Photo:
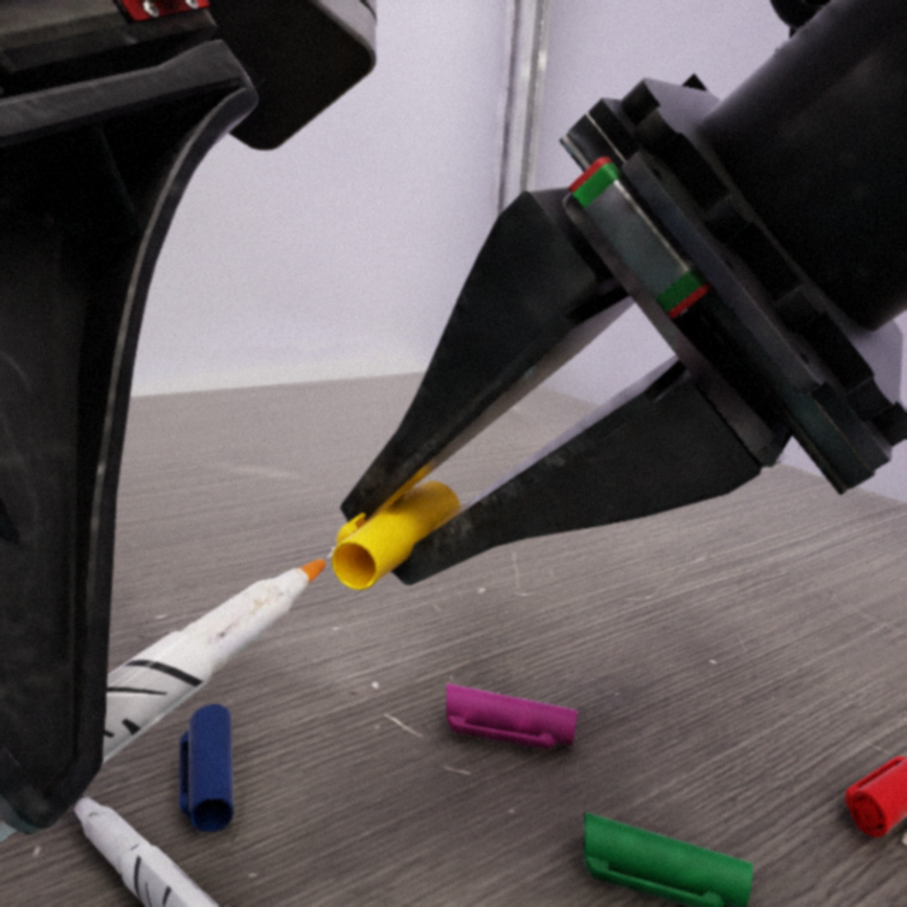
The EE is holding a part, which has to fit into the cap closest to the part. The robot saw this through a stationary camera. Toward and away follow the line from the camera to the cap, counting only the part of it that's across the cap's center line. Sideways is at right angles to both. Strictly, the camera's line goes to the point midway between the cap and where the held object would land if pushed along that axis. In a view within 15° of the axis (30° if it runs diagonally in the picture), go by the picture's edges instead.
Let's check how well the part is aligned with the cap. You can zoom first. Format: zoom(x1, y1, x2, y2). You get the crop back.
zoom(160, 450, 390, 680)
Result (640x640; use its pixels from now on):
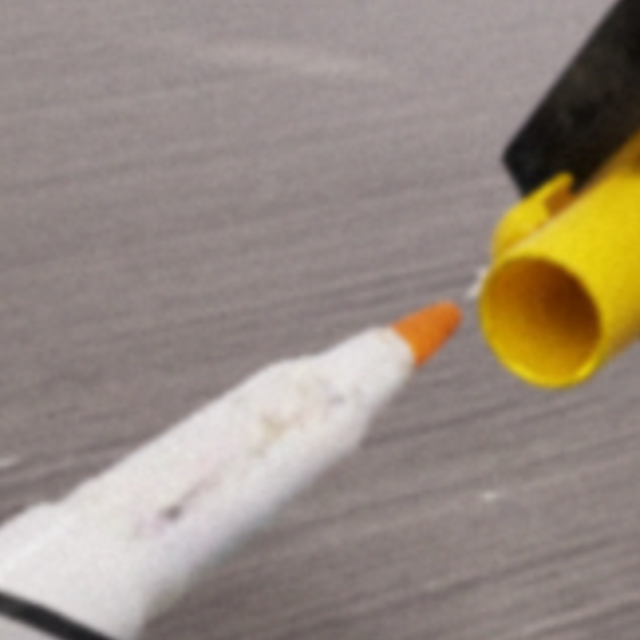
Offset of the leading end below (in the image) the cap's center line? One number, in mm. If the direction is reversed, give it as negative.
-4
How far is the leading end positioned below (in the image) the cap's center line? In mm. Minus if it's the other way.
-4
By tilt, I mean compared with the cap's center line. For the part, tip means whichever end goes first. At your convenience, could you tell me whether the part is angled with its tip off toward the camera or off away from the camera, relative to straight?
Toward
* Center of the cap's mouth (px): (541, 320)
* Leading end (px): (455, 310)
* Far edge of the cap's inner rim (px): (499, 350)
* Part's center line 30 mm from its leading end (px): (154, 525)
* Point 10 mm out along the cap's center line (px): (471, 373)
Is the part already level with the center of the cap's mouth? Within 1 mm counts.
No
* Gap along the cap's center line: 8 mm
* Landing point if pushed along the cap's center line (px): (515, 268)
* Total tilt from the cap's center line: 8°
